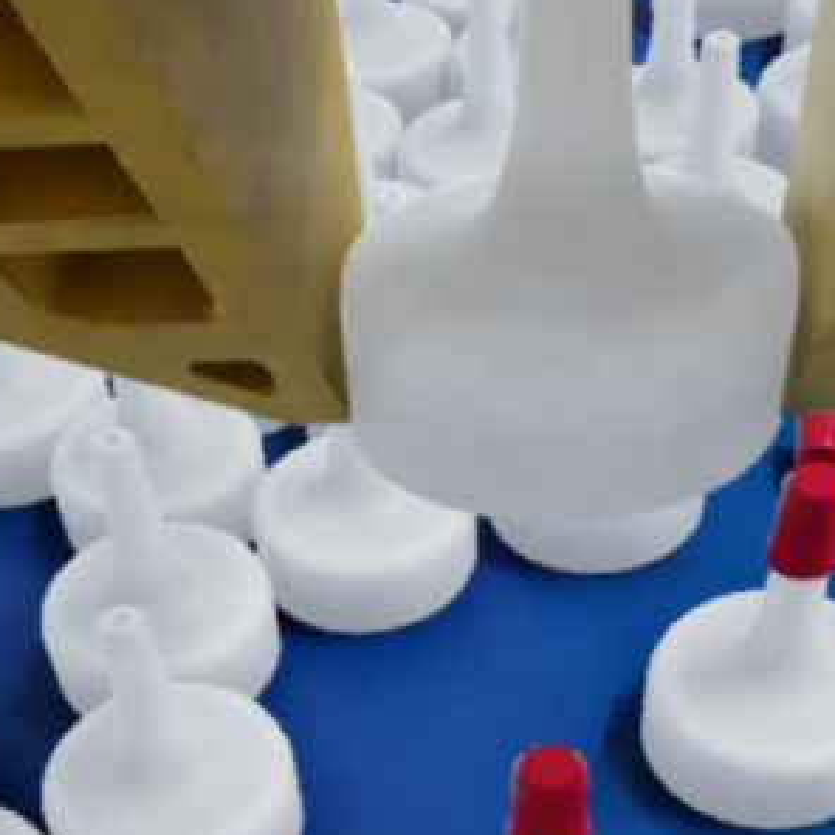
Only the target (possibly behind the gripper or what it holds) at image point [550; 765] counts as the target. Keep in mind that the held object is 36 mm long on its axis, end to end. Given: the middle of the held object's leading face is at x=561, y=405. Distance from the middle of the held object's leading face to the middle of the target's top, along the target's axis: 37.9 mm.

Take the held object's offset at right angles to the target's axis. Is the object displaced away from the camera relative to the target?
Yes
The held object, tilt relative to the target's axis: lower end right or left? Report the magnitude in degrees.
0°
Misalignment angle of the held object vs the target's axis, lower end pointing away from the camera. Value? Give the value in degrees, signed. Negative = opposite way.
-8
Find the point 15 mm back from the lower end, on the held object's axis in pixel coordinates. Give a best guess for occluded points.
x=569, y=190
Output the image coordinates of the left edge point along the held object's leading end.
x=347, y=408
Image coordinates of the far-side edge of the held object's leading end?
x=564, y=307
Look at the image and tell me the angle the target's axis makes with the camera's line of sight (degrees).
42
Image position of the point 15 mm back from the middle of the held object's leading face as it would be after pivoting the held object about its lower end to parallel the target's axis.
x=567, y=205
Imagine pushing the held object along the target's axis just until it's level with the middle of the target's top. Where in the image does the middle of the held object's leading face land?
x=550, y=754
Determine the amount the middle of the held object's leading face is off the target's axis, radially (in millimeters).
2
